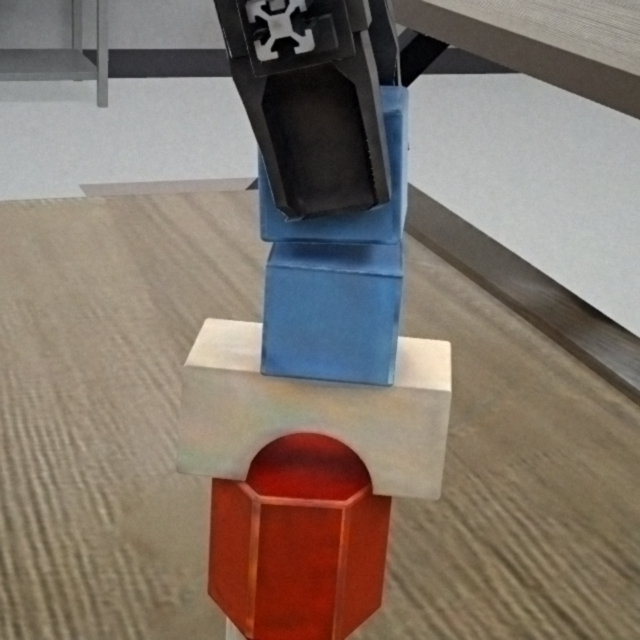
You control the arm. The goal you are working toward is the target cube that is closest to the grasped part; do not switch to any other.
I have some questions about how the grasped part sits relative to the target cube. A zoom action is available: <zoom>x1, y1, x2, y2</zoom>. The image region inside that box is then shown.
<zoom>200, 90, 450, 340</zoom>
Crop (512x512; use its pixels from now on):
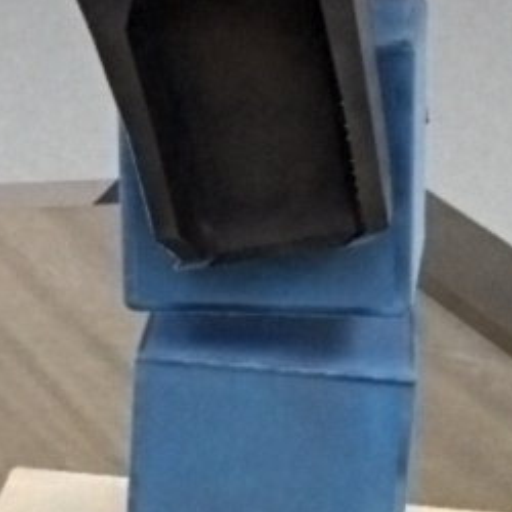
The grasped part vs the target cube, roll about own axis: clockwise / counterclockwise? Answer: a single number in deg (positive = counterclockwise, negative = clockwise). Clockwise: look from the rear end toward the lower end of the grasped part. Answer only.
-2.6
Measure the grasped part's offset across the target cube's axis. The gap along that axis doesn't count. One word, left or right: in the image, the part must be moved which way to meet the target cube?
right
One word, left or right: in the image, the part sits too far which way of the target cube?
left
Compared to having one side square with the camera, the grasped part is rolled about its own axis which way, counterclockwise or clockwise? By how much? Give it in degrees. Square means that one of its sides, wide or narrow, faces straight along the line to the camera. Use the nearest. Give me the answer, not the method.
Clockwise, 6.2°
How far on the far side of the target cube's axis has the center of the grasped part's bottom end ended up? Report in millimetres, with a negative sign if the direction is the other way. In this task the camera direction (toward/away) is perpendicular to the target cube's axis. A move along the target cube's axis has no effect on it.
0.6
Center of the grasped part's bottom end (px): (278, 278)
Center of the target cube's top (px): (282, 322)
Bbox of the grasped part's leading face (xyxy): [117, 239, 426, 322]
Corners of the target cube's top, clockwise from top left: (160, 270), (421, 292), (417, 379), (130, 354)
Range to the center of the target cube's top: 29.2 cm
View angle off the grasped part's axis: 73.3°
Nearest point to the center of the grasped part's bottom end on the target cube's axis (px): (285, 280)
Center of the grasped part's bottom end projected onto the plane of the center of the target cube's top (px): (275, 320)
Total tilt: 4.4°
